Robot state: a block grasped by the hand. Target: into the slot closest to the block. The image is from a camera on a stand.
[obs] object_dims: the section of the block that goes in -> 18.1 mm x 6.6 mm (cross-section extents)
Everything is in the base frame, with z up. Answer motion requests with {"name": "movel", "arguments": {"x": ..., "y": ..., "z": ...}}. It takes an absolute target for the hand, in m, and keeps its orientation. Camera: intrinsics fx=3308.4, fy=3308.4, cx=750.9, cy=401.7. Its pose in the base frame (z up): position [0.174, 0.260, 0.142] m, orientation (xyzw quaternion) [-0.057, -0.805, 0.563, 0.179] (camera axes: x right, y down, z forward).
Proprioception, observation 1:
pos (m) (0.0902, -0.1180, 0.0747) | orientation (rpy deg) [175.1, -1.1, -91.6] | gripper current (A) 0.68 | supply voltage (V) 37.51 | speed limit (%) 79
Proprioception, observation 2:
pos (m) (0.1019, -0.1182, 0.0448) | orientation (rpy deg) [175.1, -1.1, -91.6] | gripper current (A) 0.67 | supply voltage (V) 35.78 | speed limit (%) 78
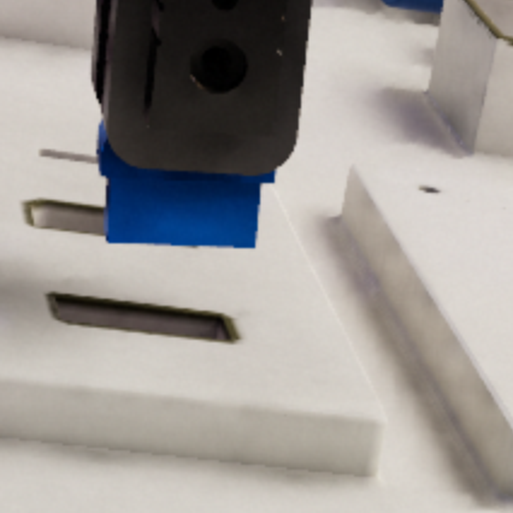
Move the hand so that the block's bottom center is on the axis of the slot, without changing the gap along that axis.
{"name": "movel", "arguments": {"x": 0.1050, "y": -0.1154, "z": 0.0448}}
